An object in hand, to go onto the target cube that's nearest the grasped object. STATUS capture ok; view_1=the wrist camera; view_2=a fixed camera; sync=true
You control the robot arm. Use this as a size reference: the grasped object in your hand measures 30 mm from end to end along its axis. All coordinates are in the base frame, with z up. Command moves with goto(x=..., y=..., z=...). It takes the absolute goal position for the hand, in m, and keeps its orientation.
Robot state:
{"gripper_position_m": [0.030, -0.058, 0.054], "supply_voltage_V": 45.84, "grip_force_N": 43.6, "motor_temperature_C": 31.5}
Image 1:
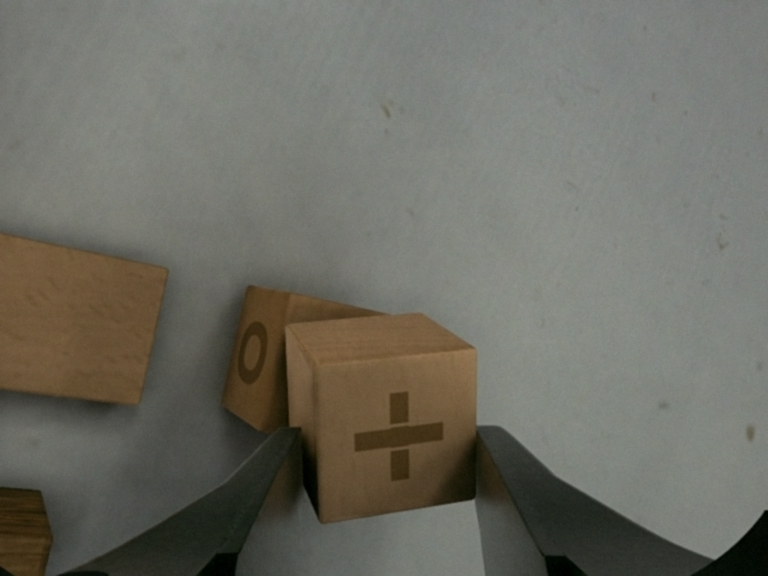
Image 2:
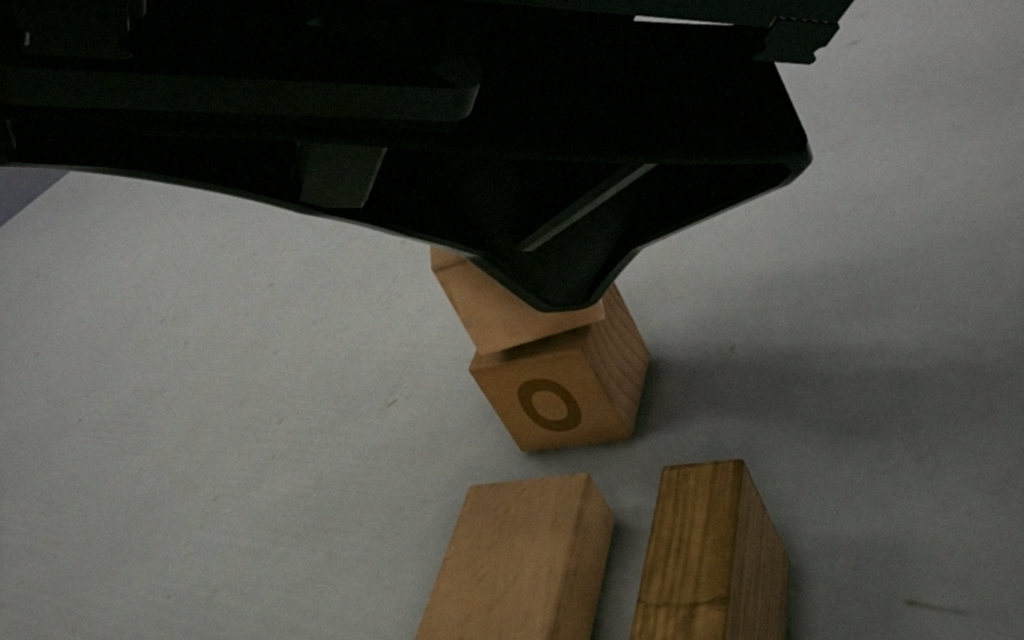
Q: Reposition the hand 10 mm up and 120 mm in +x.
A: goto(x=0.150, y=-0.058, z=0.064)

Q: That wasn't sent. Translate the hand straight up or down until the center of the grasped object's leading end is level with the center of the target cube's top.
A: goto(x=0.030, y=-0.058, z=0.049)
